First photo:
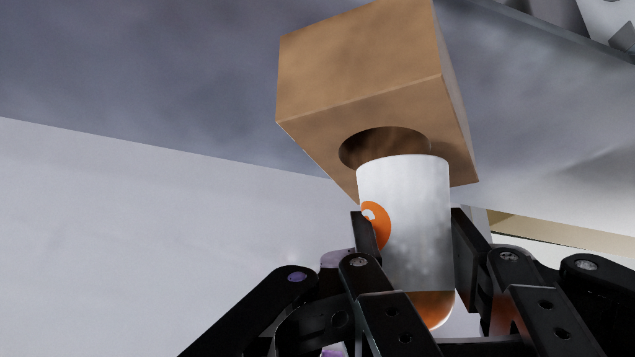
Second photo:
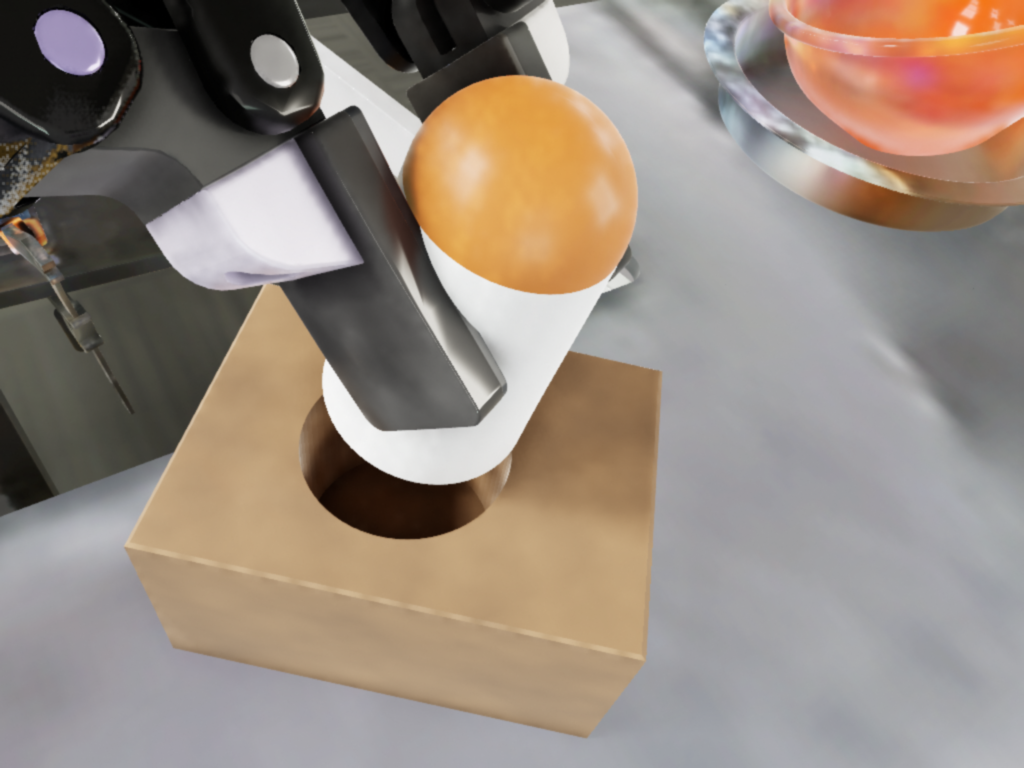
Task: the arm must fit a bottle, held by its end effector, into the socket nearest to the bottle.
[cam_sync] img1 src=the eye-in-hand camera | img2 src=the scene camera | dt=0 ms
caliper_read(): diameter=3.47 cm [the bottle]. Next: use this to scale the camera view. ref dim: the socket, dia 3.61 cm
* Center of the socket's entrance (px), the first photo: (384, 152)
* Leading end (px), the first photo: (401, 168)
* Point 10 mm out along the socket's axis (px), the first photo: (385, 174)
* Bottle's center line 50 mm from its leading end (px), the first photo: (413, 303)
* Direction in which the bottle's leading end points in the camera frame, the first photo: [-0.03, -0.96, 0.27]
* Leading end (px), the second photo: (426, 392)
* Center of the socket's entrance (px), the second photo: (407, 444)
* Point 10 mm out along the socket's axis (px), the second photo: (410, 409)
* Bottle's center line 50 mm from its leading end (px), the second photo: (529, 176)
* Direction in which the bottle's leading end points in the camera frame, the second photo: [-0.33, 0.52, 0.79]
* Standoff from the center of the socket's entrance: 7.8 mm
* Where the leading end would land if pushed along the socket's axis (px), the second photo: (423, 419)
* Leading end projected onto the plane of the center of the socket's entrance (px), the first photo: (399, 150)
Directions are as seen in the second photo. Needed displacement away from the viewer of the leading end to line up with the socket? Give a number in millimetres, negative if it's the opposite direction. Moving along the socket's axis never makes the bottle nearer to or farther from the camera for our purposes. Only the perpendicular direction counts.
-5.6
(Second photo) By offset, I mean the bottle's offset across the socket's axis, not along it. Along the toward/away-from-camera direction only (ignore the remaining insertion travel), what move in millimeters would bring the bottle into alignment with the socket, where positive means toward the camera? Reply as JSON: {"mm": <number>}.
{"mm": 5.6}
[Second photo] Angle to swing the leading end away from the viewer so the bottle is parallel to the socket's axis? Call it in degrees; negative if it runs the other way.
-5
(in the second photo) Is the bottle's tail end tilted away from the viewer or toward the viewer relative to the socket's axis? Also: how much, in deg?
Toward, 5°
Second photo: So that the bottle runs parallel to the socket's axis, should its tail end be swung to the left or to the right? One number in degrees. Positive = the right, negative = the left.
-11
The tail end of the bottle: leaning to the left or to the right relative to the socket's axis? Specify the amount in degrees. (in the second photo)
Right, 11°
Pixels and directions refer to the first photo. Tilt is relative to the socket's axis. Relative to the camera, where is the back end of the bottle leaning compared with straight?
Away from the camera
